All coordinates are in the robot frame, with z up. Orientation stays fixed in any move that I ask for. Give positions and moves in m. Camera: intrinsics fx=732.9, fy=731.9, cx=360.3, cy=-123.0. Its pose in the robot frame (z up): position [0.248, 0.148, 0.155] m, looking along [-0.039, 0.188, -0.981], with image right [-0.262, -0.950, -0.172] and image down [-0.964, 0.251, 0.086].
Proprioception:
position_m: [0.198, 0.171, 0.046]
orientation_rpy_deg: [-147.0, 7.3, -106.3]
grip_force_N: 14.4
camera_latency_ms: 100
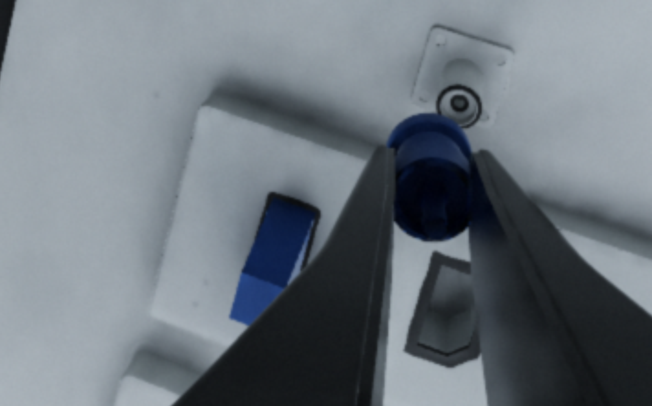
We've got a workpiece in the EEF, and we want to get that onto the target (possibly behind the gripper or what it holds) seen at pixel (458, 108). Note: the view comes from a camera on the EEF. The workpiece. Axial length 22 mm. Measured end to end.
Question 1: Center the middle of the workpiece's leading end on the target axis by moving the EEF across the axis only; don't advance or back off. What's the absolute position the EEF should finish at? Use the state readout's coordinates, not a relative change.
[0.199, 0.166, 0.046]
